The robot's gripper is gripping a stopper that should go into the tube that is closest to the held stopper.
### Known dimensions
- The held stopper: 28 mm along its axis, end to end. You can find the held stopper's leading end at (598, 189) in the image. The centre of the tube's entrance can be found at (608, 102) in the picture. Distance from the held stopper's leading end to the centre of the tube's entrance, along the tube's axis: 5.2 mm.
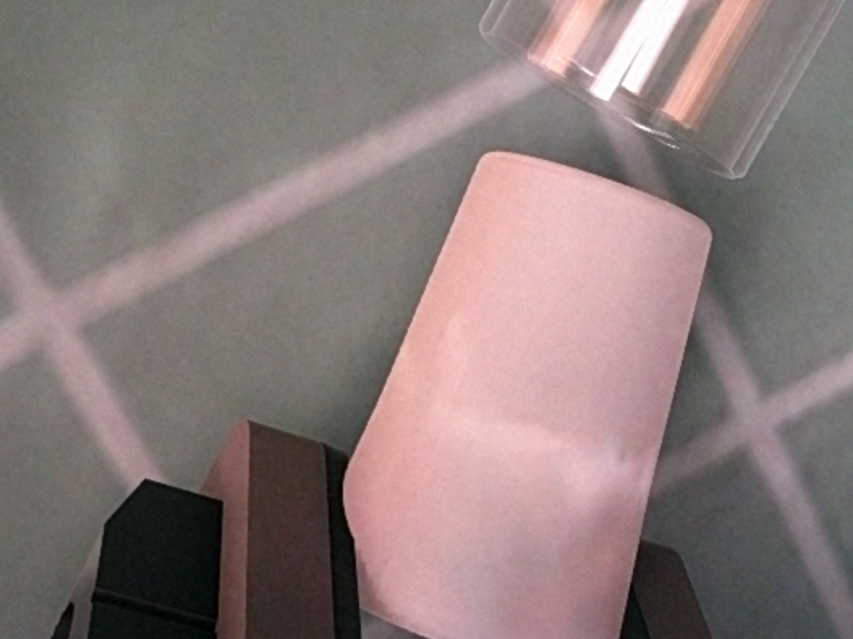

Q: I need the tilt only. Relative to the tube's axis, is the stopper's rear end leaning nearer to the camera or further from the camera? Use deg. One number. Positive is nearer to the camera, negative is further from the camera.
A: +14
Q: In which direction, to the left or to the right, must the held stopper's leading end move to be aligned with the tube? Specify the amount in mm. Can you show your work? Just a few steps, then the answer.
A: Leading end at (598, 189), tube at (608, 102)
Gap along the axis ≈ 5.2 mm
Pushed straight in, it lands at (638, 119)
Its miss has a component of 33.7 px to the right
Scale that way ≈ 15.4 px/mm
Offset = 33.7 / 15.4 = 2.2 mm
So: Left, 2.2 mm
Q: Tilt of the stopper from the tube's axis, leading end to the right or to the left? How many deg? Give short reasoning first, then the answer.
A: Leading end at (598, 189)
20 mm back along its center line: (498, 491)
If it were straight, that would be at (448, 451)
The difference has a component of 60.3 px to the right
At about 15.63 px/mm, that's 60.3 / 15.63 = 3.9 mm
Its rear end leans asin(3.9 / 20) = 11° that way, so its leading end points to the left
So: Left, 11 degrees
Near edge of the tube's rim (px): (601, 112)
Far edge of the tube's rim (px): (615, 94)
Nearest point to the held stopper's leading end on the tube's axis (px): (569, 172)
